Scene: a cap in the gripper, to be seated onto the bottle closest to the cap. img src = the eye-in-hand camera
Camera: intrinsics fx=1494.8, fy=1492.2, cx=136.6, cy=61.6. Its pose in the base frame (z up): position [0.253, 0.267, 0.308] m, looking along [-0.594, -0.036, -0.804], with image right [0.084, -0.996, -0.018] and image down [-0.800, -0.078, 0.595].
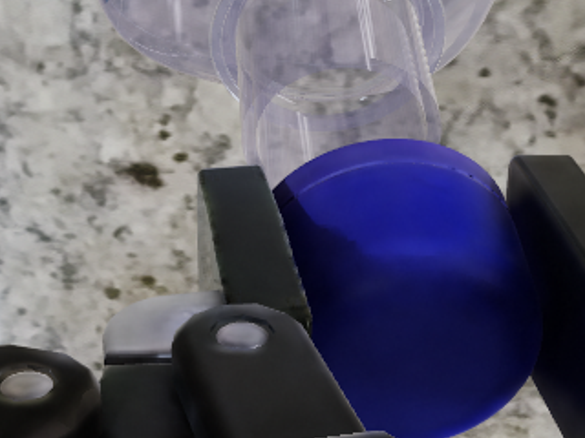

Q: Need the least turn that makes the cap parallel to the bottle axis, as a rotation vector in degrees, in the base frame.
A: [-4, -2, 0]

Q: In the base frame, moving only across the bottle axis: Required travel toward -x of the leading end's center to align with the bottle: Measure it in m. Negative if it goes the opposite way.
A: 0.0006

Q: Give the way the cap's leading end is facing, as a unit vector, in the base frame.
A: [-0.03, 0.07, -1.00]

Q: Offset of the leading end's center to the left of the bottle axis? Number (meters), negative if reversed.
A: -0.0023

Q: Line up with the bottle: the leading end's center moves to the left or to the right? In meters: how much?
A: Left, 0.0023 m

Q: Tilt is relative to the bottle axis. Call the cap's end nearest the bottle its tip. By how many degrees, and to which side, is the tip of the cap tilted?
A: 4° to the left

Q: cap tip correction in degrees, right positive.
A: 4

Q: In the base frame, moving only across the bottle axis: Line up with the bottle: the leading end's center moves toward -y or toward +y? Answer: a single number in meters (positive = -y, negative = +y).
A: -0.0023
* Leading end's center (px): [376, 240]
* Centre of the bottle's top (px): [341, 136]
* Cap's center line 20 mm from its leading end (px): [412, 368]
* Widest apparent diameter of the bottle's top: 203 px
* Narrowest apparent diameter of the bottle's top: 153 px
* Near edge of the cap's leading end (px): [361, 139]
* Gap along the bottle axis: 0.0196 m
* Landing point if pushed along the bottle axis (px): [359, 133]
